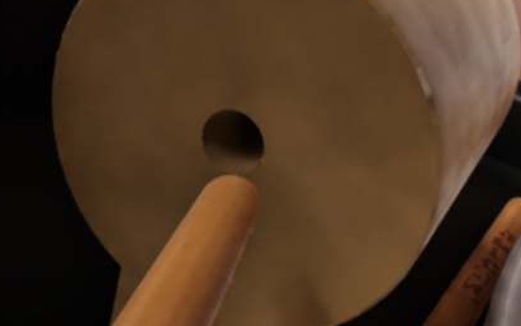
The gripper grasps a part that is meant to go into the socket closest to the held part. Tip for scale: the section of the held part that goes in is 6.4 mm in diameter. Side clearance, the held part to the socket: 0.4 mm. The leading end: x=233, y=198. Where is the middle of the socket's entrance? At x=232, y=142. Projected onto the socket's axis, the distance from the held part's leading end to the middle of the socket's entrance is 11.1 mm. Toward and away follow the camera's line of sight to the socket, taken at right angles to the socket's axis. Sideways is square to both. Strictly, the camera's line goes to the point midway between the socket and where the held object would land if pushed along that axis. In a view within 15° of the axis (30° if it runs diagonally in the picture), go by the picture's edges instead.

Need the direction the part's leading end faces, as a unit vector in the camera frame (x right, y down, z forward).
[0.01, -0.22, 0.97]

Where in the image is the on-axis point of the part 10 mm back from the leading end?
x=206, y=247

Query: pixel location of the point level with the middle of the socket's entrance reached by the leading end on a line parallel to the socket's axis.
x=283, y=156

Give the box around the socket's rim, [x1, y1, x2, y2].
[201, 109, 264, 174]

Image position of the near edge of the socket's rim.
x=256, y=124

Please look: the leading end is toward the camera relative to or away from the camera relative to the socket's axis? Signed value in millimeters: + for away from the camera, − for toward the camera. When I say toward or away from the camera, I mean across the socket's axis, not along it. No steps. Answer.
-4.0

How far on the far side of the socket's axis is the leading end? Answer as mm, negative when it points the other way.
-4.0

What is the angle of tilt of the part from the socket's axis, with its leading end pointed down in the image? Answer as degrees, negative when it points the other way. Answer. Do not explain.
-10

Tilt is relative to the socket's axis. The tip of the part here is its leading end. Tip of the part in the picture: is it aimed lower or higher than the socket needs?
higher

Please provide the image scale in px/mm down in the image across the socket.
9.4

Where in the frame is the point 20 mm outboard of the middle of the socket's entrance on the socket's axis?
x=121, y=221

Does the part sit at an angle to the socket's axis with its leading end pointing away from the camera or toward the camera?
away

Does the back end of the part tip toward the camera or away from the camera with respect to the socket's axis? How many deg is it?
12° toward
